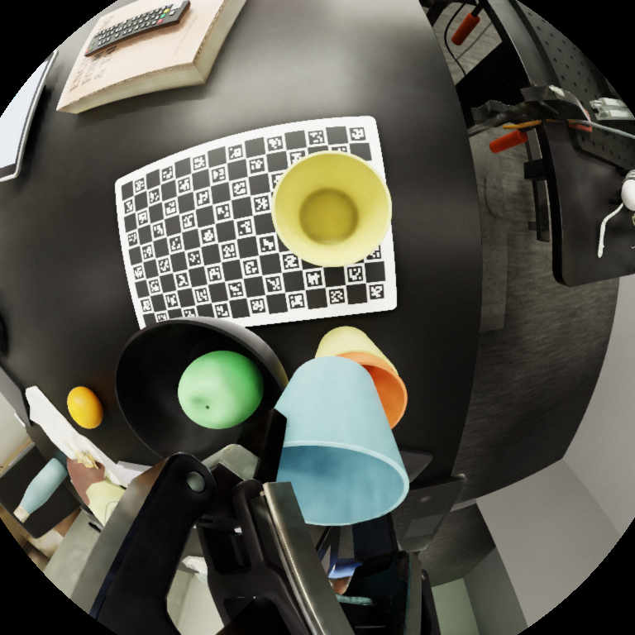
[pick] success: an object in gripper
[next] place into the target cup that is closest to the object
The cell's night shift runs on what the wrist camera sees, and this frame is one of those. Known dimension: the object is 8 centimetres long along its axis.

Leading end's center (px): (332, 391)
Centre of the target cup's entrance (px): (356, 407)
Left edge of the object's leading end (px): (291, 393)
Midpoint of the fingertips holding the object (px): (324, 456)
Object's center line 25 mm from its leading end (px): (329, 415)
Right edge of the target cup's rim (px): (404, 399)
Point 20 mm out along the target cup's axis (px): (360, 425)
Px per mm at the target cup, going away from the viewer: 1.0
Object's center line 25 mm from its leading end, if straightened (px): (333, 413)
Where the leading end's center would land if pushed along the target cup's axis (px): (332, 387)
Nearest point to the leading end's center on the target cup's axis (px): (357, 412)
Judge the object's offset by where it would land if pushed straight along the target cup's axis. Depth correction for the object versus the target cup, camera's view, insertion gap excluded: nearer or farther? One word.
farther
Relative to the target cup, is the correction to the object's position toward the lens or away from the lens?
Away from the lens
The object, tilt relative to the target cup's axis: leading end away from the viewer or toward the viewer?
Toward
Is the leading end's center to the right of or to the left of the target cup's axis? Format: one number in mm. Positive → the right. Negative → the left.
-15.6
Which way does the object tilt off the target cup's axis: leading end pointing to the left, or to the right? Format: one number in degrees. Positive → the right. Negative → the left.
5.6
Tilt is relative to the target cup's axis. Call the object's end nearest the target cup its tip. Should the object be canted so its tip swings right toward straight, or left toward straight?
Left
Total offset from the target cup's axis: 26.7 mm
